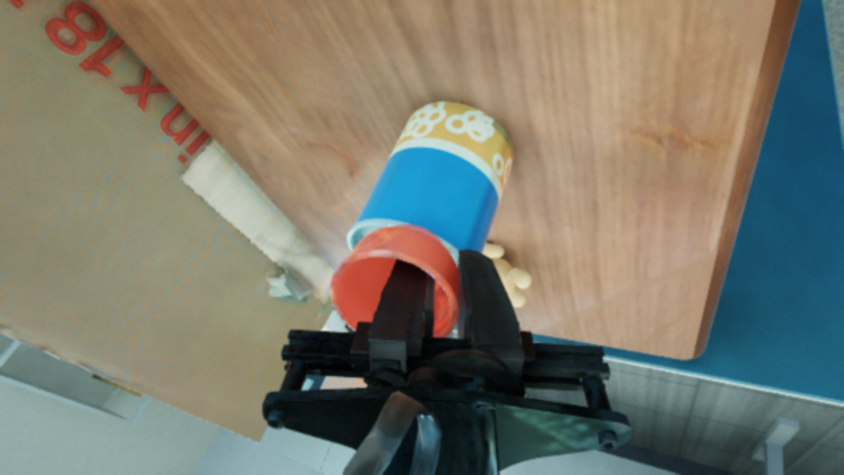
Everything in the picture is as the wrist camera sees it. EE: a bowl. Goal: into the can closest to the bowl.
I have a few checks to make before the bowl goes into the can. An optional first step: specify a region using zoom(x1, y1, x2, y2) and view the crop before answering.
zoom(250, 50, 540, 340)
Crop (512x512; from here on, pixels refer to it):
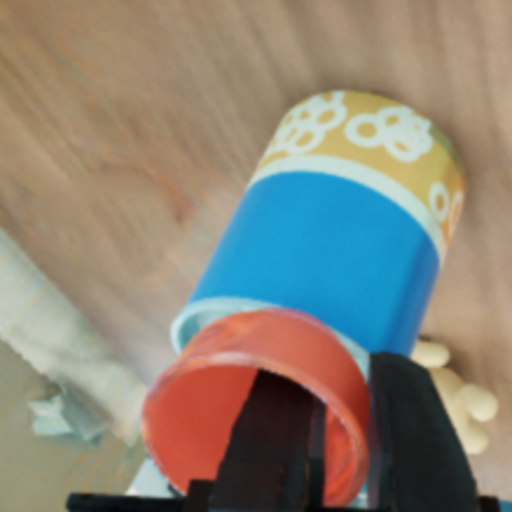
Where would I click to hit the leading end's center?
x=288, y=355
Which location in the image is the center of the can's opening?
x=280, y=377
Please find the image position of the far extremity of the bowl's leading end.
x=270, y=397
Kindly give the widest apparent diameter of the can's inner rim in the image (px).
225 px
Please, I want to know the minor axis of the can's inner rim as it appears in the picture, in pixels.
95 px
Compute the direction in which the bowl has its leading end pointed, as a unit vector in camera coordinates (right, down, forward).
[0.22, -0.57, 0.79]
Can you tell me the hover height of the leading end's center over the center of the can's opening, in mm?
7.9 mm
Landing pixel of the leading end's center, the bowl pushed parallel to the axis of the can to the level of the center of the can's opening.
x=299, y=328
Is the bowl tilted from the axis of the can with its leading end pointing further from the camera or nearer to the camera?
further
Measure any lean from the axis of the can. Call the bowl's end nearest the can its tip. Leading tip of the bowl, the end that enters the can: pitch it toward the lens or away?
Toward the lens
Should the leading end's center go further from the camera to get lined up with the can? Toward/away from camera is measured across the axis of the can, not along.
yes
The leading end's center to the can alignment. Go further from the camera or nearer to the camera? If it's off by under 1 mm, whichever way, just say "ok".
further
